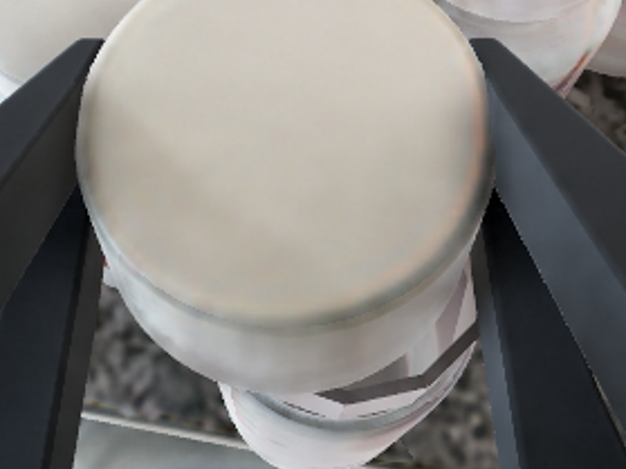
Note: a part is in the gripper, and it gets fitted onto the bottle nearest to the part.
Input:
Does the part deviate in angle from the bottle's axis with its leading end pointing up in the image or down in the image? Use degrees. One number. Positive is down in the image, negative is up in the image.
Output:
+7.7
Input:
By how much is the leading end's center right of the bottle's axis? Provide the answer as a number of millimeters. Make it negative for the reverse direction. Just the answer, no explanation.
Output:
-7.3
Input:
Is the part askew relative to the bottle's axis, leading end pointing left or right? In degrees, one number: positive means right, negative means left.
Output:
+0.5
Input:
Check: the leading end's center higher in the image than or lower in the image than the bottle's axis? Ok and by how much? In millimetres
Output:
2.5 mm higher
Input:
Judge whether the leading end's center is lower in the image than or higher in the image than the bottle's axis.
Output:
Higher
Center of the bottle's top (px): (351, 240)
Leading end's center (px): (287, 207)
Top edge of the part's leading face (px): (287, 50)
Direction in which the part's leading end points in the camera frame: [0.00, 0.59, 0.81]
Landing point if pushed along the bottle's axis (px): (287, 217)
